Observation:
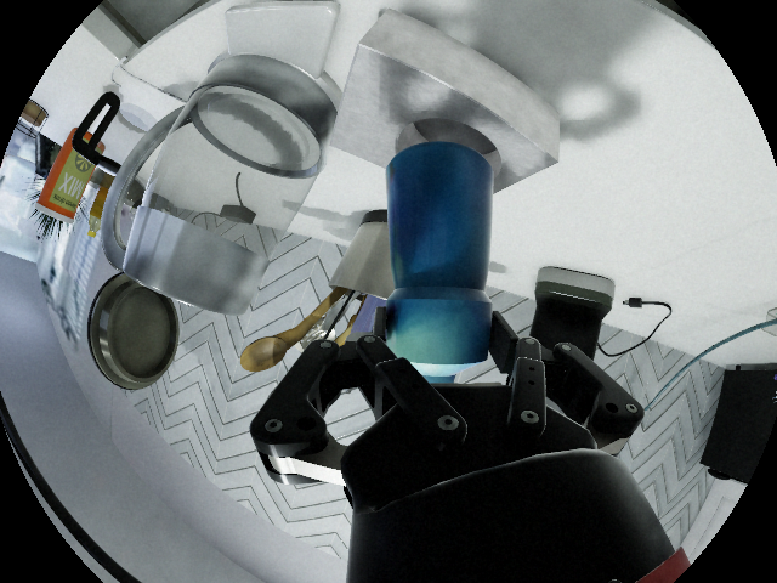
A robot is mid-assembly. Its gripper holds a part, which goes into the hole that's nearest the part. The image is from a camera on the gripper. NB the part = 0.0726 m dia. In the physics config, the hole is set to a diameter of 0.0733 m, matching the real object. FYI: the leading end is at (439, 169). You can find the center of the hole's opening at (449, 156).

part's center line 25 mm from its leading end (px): (439, 202)
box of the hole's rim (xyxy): [398, 118, 501, 186]
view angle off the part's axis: 60°
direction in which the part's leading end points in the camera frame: [0.04, -0.99, 0.09]
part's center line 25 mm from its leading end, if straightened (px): (429, 199)
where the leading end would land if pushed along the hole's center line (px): (443, 156)
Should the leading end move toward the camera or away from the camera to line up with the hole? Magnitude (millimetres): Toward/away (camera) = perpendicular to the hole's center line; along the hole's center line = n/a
toward, 2 mm
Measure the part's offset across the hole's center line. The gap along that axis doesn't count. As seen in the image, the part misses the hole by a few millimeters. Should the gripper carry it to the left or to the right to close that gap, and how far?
To the right, 4 mm
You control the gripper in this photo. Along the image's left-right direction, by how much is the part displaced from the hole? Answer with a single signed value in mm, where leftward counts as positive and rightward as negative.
+4 mm
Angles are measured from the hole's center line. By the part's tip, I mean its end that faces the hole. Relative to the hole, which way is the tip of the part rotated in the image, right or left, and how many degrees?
Left, 16 degrees
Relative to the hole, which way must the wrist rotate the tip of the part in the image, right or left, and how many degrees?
Right, 16 degrees
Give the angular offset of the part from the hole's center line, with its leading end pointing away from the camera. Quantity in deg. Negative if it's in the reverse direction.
-3
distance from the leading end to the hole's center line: 4 mm
